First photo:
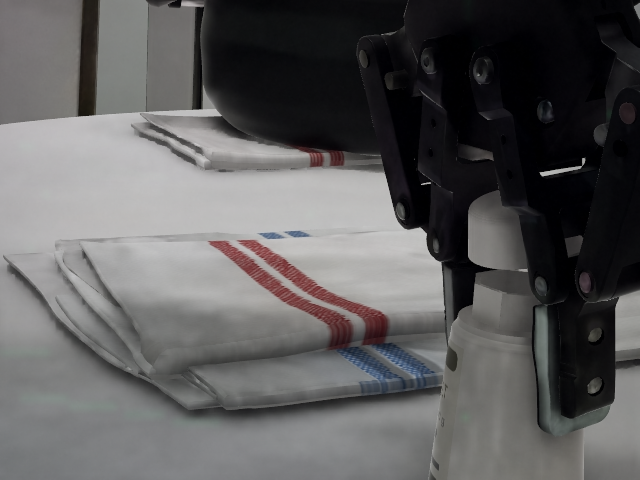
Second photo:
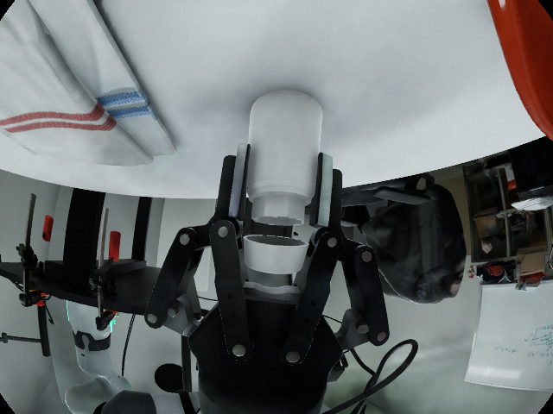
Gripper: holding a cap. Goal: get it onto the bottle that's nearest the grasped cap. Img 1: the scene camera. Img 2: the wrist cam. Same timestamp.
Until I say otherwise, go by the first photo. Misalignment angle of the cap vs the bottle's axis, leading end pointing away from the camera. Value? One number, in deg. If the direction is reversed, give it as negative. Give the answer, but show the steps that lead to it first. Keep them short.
Leading end at (528, 246)
10 mm back along its center line: (524, 213)
If it were straight, that would be at (532, 211)
The difference has a component of 1.0 px toward the camera
At about 0.79 px/mm, that's 1.0 / 0.79 = 1.3 mm
Its tail end leans asin(1.3 / 10) = 7° that way, so its leading end points away from the camera
Final answer: 7
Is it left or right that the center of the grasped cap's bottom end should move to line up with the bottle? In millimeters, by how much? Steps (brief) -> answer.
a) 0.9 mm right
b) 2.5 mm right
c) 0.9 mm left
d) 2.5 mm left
Leading end at (528, 246), bottle at (522, 282)
Gap along the axis ≈ 10.0 mm
Pushed straight on, it lands at (525, 281)
Its miss has a component of 3.1 px right
Scale that way ≈ 3.62 px/mm
Offset = 3.1 / 3.62 = 0.9 mm
Final answer: c
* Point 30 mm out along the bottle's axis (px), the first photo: (532, 177)
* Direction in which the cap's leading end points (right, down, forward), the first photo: [0.16, 0.93, 0.33]
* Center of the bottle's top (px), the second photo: (278, 221)
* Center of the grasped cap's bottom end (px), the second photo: (275, 240)
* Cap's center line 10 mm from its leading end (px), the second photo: (274, 259)
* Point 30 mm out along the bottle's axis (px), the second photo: (274, 280)
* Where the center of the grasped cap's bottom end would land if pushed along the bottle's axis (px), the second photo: (277, 220)
